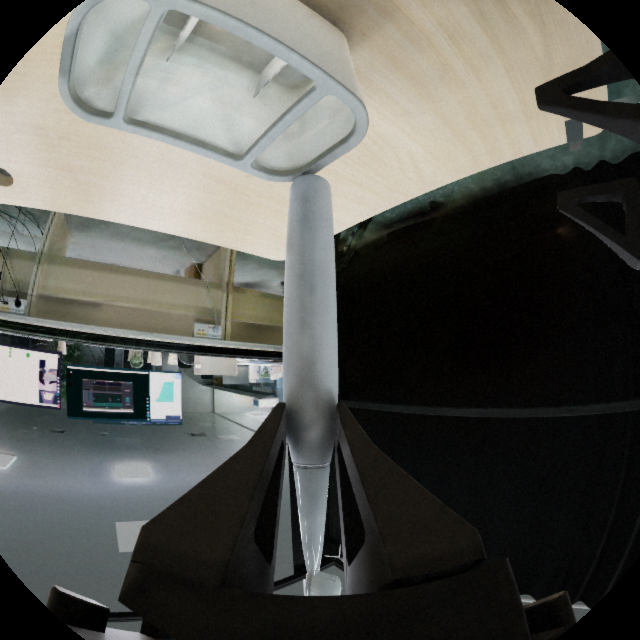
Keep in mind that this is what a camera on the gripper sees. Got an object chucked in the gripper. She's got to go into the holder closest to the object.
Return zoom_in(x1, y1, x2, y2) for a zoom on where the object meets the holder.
zoom_in(170, 60, 450, 340)
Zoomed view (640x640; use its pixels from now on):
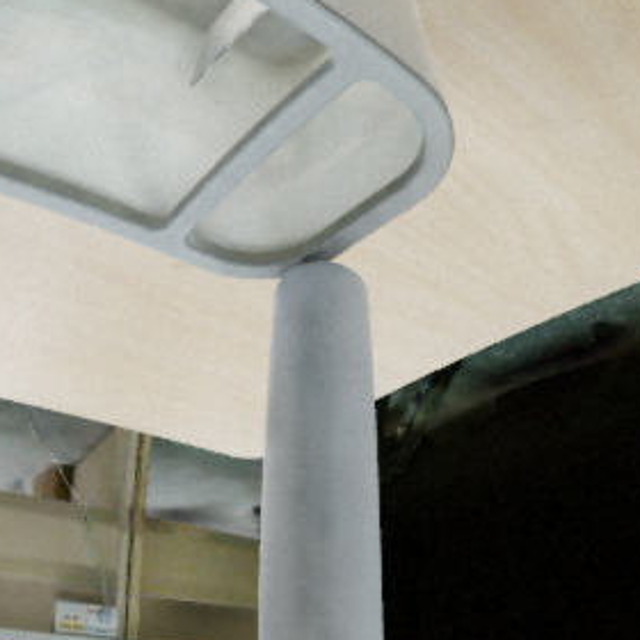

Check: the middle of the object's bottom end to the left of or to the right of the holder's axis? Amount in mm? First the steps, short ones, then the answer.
Leading end at (321,292), holder at (308,195)
Gap along the axis ≈ 5.0 mm
Pushed straight in, it lands at (321,278)
Its miss has a component of 15.1 px right
Scale that way ≈ 4.11 px/mm
Offset = 15.1 / 4.11 = 3.7 mm
Final answer: 3.7 mm right

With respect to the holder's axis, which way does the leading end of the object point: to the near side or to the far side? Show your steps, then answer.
If it were straight, the object would be seen about 52° from end-on
It's seen about 45° from end-on
Its back end leans 52 - 45 = 7° to the near side, so its leading end points to the far side
Final answer: Far side

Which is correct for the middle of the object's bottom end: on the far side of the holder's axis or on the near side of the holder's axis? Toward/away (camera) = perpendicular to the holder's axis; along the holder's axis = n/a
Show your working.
Leading end at (321,292), holder at (308,195)
Gap along the axis ≈ 5.0 mm
Pushed straight in, it lands at (321,278)
Its miss has a component of 82.4 px to the far side
Scale that way ≈ 2.65 px/mm
Offset = 82.4 / 2.65 = 31.1 mm
Final answer: Far side

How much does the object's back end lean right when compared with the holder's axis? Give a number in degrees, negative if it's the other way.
0

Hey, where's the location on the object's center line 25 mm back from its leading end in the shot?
(320,364)

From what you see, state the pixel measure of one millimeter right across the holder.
4.5

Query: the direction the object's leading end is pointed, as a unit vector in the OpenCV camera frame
[-0.01, -0.95, 0.31]
